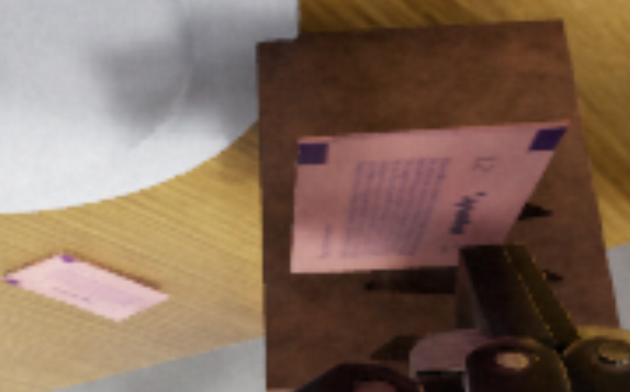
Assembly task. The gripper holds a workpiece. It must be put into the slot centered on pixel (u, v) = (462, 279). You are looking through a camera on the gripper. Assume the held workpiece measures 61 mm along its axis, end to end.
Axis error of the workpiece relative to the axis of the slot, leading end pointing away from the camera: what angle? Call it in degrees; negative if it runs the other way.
5

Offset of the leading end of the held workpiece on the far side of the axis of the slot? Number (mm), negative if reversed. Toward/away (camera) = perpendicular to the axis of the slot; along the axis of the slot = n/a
-9

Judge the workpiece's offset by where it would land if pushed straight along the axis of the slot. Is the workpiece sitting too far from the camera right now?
No

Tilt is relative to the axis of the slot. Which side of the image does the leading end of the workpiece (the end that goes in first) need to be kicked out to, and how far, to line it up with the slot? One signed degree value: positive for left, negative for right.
-3°

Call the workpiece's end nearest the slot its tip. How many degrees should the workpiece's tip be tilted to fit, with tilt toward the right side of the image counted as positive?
3°

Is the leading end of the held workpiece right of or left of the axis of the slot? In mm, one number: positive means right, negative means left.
-13

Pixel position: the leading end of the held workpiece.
(391,268)

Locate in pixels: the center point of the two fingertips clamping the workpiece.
(487,292)

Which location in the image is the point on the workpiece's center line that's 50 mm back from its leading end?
(425,164)

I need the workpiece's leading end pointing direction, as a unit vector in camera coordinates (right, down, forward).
[0.03, 0.32, 0.95]

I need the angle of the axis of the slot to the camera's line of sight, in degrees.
22 degrees

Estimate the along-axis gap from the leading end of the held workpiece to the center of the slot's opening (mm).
19 mm

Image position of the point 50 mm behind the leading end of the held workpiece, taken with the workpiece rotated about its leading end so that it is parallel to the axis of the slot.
(415,130)
